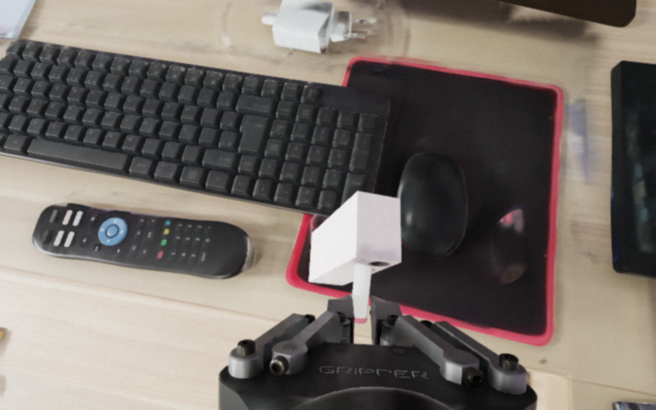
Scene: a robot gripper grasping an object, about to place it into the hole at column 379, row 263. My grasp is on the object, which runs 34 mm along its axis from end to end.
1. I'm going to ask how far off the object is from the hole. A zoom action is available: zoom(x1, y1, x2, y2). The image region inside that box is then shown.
zoom(310, 230, 410, 330)
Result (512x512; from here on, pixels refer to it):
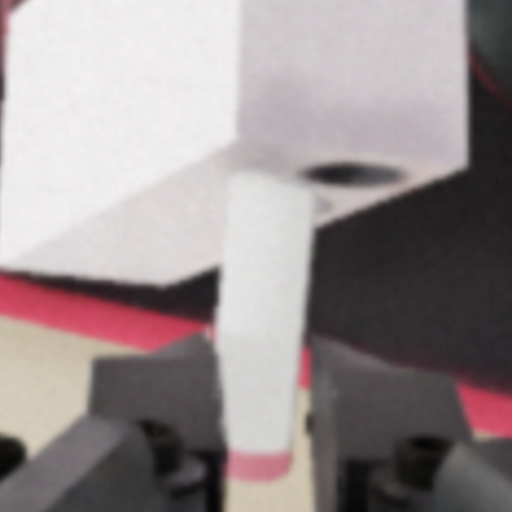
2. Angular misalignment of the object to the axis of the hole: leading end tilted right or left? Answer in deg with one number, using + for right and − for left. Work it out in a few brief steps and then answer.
Leading end at (274, 175)
30 mm back along its center line: (247, 440)
If it were straight, that would be at (270, 445)
The difference has a component of 24.9 px left
At about 8.98 px/mm, that's 24.9 / 8.98 = 2.8 mm
Its rear end leans asin(2.8 / 30) = 5° that way, so its leading end points right
Answer: 5
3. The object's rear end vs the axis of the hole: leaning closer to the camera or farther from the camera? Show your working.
If it were straight, the object would be seen about 77° from end-on
It's seen about 92° from end-on
Its rear end leans 92 - 77 = 15° farther from the camera, so its leading end points closer to the camera
Answer: farther
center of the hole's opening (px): (353, 175)
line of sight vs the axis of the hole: 77°
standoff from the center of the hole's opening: 1.9 mm
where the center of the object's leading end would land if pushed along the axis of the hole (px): (275, 159)
